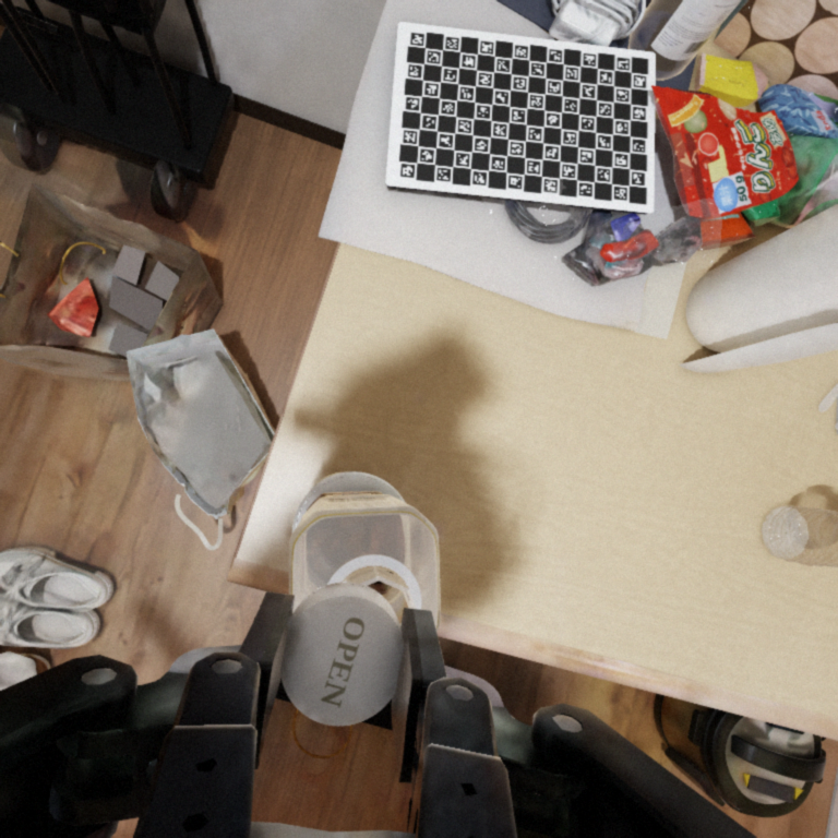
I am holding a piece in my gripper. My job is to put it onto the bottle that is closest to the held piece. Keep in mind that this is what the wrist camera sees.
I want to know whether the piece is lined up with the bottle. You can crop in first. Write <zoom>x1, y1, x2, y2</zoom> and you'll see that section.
<zoom>170, 480, 480, 790</zoom>
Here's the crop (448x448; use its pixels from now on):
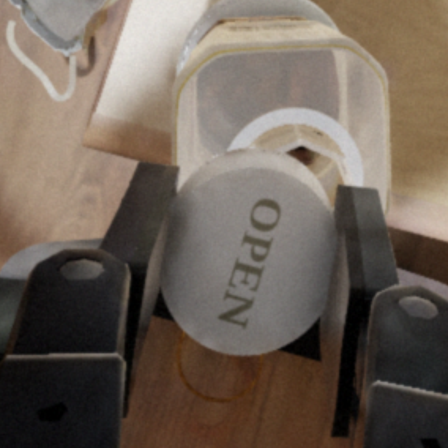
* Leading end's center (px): x=250, y=231
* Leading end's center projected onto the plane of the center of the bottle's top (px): x=249, y=214
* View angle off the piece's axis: 13°
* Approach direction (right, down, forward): [-0.15, 0.09, 0.98]
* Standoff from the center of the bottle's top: 11.5 mm
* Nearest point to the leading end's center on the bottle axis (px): x=303, y=219
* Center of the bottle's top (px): x=298, y=203
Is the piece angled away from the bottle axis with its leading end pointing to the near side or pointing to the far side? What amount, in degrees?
Far side, 4°
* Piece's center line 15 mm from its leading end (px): x=249, y=253
